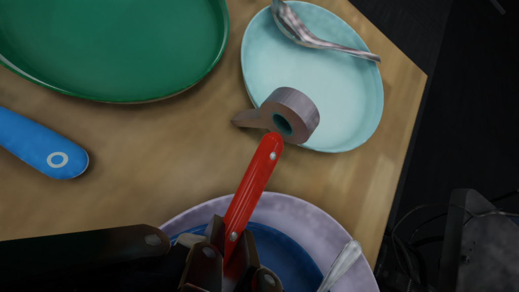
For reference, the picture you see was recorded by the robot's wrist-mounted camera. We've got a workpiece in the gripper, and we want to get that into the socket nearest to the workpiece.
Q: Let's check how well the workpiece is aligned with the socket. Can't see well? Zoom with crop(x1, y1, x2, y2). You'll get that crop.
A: crop(150, 100, 310, 260)
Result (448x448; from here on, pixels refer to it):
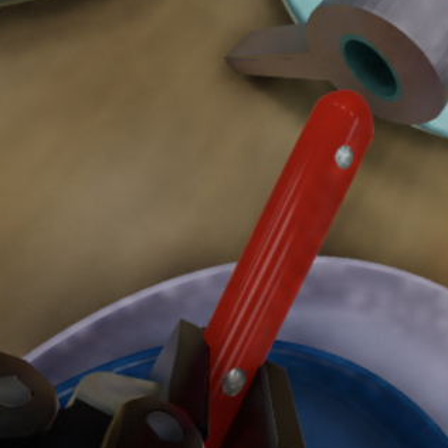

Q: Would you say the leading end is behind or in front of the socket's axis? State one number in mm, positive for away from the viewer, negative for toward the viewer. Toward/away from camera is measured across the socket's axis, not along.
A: -0.6

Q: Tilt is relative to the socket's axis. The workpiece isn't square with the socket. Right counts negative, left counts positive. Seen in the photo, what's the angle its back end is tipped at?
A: -11°

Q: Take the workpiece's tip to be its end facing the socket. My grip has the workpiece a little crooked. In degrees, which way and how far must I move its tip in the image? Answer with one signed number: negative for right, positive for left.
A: -11°

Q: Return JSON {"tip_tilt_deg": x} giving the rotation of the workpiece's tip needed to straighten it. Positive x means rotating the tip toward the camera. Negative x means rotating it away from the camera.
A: {"tip_tilt_deg": -6}

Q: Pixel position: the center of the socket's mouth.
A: [370, 69]

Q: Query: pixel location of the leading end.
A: [358, 93]

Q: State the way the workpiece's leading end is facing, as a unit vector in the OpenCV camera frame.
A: [0.45, -0.85, 0.28]

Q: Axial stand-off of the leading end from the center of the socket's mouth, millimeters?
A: 7.9 mm

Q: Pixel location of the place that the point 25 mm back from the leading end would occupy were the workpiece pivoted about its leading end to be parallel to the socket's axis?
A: [296, 172]

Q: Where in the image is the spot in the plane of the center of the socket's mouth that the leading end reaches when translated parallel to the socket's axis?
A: [375, 71]

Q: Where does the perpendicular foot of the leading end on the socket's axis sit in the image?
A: [353, 91]
